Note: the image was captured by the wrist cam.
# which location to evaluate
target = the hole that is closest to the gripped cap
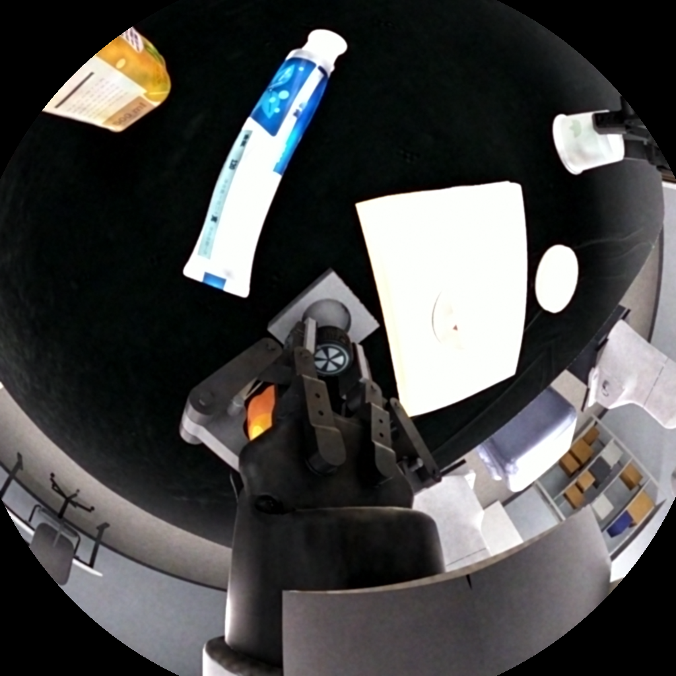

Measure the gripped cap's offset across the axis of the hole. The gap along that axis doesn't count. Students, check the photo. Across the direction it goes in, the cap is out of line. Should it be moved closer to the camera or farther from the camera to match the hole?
Closer
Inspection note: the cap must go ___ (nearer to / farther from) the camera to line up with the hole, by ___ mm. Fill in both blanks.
Nearer to, 9.6 mm
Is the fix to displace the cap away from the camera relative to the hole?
No
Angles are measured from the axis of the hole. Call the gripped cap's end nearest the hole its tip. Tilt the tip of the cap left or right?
Left
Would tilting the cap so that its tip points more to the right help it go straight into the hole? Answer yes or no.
no
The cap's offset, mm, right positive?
-3.2 mm
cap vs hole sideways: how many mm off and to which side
3.2 mm, left
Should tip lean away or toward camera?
away
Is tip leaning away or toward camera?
toward
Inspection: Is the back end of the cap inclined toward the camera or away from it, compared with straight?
The back end is inclined 7° away from the camera.
